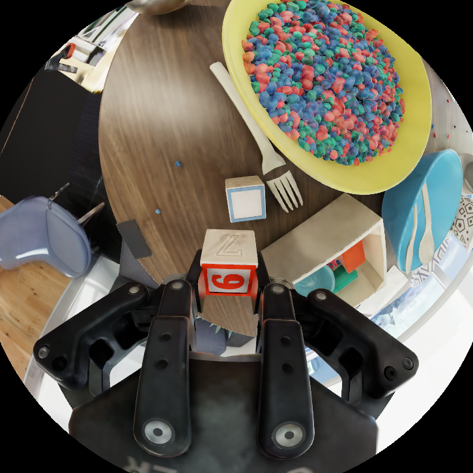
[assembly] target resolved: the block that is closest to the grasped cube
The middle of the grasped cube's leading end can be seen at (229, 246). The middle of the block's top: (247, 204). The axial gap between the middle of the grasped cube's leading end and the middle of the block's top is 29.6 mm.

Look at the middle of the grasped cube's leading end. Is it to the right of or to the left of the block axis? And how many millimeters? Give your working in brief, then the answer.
Leading end at (229, 246), block at (247, 204)
Gap along the axis ≈ 29.6 mm
Pushed straight on, it lands at (228, 225)
Its miss has a component of 22.5 px to the left
Scale that way ≈ 1.25 px/mm
Offset = 22.5 / 1.25 = 18.0 mm
Answer: 18.0 mm left
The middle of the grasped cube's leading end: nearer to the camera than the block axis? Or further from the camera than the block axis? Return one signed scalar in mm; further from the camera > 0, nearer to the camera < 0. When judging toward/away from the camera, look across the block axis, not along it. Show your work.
Leading end at (229, 246), block at (247, 204)
Gap along the axis ≈ 29.6 mm
Pushed straight on, it lands at (228, 225)
Its miss has a component of 17.1 px further from the camera
Scale that way ≈ 1.12 px/mm
Offset = 17.1 / 1.12 = 15.3 mm
Answer: 15.3
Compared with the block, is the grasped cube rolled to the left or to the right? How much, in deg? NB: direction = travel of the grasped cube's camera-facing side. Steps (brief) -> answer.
Across its leading end, its midline runs from (207, 246) to (251, 247)
Matched to the block, that would run from (208, 248) to (251, 244)
So it's rolled about 9° to the right
Answer: 9° right
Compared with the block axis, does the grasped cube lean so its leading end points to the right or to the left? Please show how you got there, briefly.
Leading end at (229, 246)
30 mm back along its center line: (228, 282)
If it were straight, that would be at (232, 278)
The difference has a component of 4.5 px to the left
At about 1.78 px/mm, that's 4.5 / 1.78 = 2.5 mm
Its tail end leans asin(2.5 / 30) = 5° that way, so its leading end points to the right
Answer: right
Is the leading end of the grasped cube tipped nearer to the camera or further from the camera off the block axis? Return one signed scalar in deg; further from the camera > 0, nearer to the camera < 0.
-5
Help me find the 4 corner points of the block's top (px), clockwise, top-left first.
(226, 189), (264, 185), (265, 218), (231, 223)
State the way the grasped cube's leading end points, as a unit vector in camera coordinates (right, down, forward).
[-0.01, -0.62, 0.78]
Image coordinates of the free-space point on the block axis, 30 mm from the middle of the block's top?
(253, 223)
